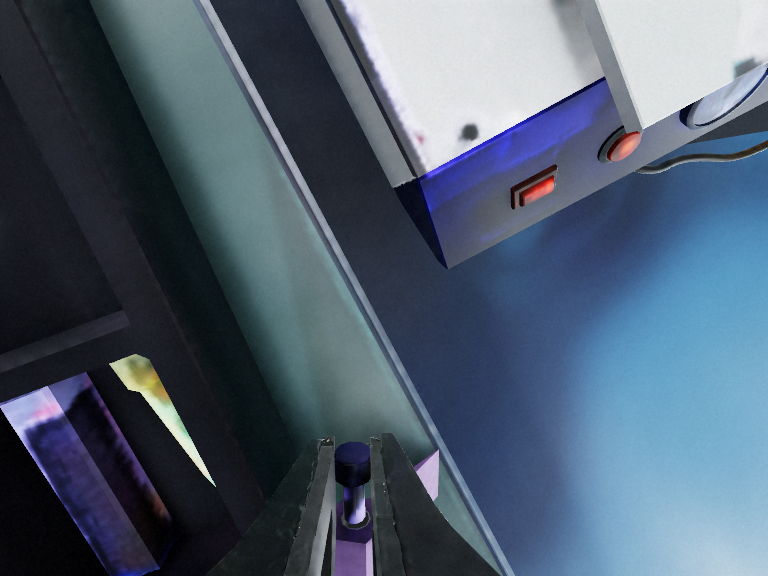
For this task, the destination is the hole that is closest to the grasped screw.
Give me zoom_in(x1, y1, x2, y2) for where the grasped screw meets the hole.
zoom_in(280, 416, 440, 576)
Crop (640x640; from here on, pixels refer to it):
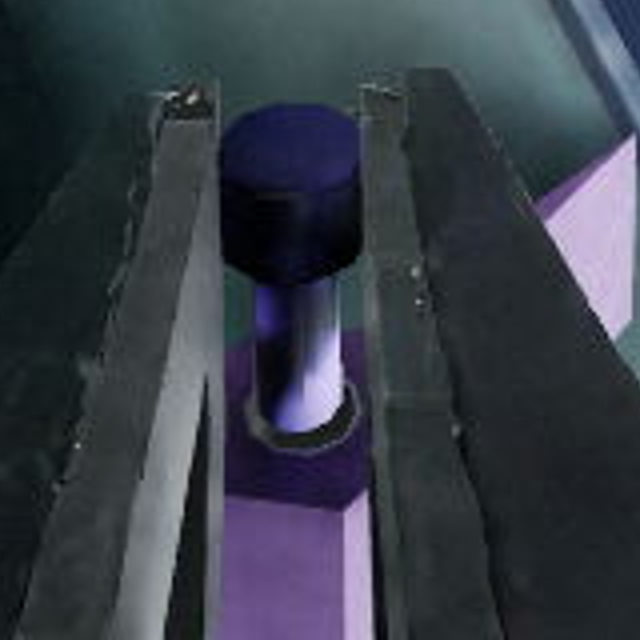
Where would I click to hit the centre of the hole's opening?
x=302, y=409
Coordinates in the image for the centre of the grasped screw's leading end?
x=298, y=405
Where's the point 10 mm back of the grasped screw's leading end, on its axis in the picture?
x=293, y=253
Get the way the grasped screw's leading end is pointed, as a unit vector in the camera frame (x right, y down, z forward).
[0.01, 0.98, 0.22]
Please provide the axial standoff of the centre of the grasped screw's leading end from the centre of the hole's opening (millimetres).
2
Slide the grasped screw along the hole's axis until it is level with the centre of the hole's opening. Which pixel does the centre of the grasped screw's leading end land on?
x=298, y=434
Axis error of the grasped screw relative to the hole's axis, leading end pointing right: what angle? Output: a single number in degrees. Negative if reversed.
0
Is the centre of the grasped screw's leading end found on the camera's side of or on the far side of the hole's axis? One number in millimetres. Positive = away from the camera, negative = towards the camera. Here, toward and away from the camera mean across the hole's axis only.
-2
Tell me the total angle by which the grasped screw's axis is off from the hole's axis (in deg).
1
